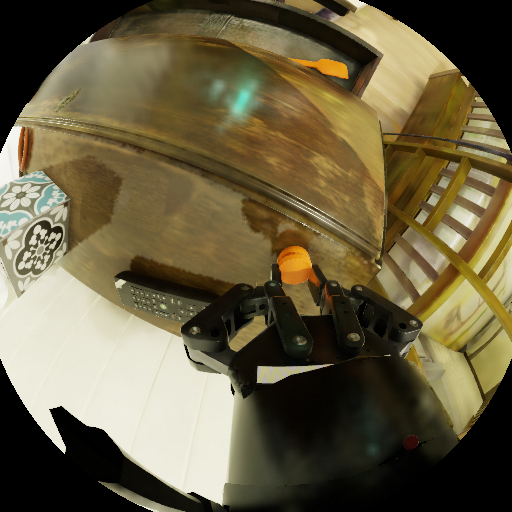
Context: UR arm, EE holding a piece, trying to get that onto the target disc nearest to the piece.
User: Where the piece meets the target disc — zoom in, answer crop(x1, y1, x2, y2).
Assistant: crop(240, 220, 340, 320)
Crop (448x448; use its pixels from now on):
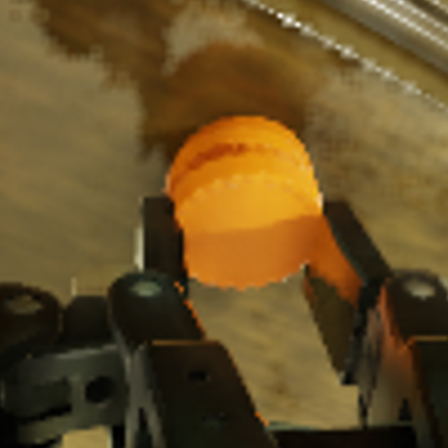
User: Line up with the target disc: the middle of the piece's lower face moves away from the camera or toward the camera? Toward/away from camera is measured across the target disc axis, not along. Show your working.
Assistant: Leading end at x=243, y=212, target disc at x=240, y=206
Gap along the axis ≈ 7.6 mm
Pushed straight on, it lands at x=240, y=191
Its miss has a component of 14.6 px toward the camera
Scale that way ≈ 3.91 px/mm
Offset = 14.6 / 3.91 = 3.7 mm
So: Away
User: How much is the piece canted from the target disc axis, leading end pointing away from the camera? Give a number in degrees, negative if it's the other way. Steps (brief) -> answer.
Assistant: If it were straight, the piece would be seen about 35° from end-on
It's seen about 44° from end-on
Its back end leans 44 - 35 = 9° away from the camera, so its leading end points toward the camera
So: -9
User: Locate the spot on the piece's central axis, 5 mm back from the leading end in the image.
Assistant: x=246, y=229
